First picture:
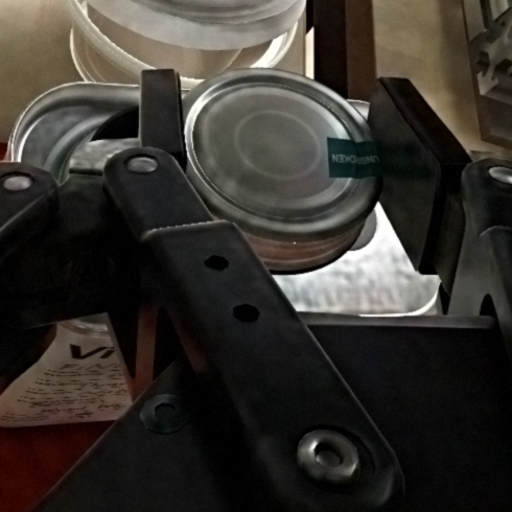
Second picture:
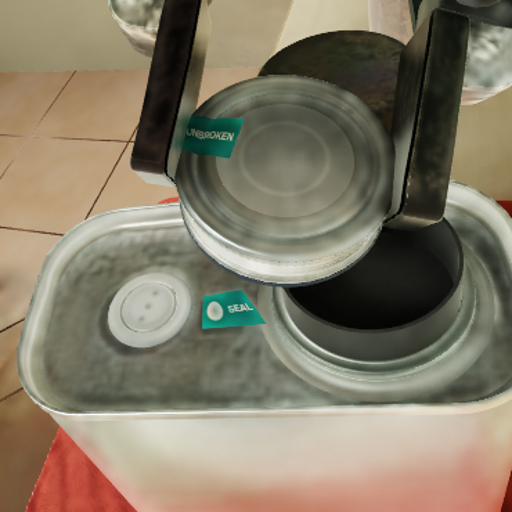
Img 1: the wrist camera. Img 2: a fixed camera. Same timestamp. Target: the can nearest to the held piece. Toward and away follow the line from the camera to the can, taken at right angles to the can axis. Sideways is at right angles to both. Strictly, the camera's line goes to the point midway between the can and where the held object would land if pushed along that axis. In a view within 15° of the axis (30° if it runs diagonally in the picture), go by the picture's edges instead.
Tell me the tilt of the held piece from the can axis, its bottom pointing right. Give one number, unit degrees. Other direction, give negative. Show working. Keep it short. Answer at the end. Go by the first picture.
Bottom at (264,182)
10 mm back along its center line: (274,152)
If it were straight, that would be at (286,161)
The difference has a component of 14.5 px left
At about 5.11 px/mm, that's 14.5 / 5.11 = 2.8 mm
Its rear end leans asin(2.8 / 10) = 16° that way, so its bottom points right
=> 16
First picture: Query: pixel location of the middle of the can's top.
(166,180)
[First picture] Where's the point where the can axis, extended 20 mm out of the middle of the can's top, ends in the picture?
(199,139)
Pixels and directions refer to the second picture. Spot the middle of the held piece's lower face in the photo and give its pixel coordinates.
(280,191)
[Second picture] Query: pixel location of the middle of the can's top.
(365,254)
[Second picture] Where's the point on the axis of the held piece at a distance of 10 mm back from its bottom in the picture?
(283,165)
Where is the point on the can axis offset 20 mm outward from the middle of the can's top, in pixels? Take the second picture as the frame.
(359,190)
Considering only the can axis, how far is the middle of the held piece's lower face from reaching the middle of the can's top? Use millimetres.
14.9 mm
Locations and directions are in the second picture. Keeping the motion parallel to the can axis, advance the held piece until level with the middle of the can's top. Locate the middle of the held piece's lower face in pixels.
(290,236)
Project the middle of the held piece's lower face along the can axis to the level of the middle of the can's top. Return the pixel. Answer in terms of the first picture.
(236,209)
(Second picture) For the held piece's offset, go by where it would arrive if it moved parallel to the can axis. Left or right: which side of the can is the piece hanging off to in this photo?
left
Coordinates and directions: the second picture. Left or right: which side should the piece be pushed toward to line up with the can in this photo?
right
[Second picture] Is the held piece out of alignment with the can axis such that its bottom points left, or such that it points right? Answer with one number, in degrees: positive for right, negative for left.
-10
